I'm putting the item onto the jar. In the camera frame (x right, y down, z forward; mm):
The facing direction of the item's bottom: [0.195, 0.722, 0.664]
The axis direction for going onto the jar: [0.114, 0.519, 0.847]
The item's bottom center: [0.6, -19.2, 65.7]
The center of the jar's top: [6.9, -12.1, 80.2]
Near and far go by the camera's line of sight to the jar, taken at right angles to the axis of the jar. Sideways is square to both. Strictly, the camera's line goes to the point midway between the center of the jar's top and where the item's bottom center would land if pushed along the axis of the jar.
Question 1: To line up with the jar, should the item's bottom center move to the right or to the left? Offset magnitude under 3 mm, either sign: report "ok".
Right
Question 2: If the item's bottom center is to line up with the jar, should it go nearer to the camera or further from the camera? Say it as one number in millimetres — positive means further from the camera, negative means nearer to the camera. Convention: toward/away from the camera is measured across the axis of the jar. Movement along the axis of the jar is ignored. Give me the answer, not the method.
1.3
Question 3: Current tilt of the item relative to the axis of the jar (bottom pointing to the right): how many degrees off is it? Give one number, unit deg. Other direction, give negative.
4.2
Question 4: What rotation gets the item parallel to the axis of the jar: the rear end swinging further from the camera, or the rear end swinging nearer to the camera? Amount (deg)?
Nearer, 15.9 degrees
